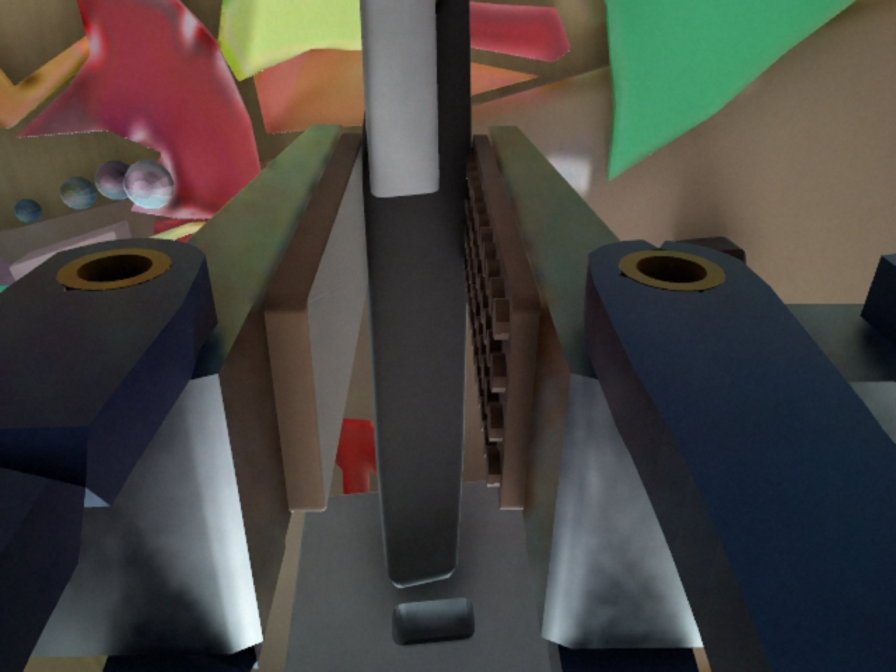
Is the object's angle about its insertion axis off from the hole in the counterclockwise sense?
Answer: Yes.
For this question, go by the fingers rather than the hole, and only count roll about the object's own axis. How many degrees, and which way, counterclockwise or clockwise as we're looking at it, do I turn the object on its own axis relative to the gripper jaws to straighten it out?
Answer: 12.5 degrees clockwise
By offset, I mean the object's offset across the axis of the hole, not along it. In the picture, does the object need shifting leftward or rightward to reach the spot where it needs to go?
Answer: It needs shifting rightward.
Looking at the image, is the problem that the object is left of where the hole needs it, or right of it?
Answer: It's left of it.
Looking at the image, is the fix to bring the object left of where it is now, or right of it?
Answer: The fix is to bring it right.
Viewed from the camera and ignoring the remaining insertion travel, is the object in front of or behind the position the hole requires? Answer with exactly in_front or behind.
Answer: behind
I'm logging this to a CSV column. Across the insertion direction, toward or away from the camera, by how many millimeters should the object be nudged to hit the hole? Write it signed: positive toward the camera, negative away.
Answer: 10.5
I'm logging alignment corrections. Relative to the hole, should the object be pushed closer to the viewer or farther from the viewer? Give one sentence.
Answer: It should be pushed closer to the viewer.
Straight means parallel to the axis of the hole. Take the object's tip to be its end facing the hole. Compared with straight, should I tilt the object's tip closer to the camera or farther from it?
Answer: Closer to the camera.
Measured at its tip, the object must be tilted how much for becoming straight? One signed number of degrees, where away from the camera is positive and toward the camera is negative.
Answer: -1.7°
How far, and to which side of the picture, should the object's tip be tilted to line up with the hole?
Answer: 5.4° to the right
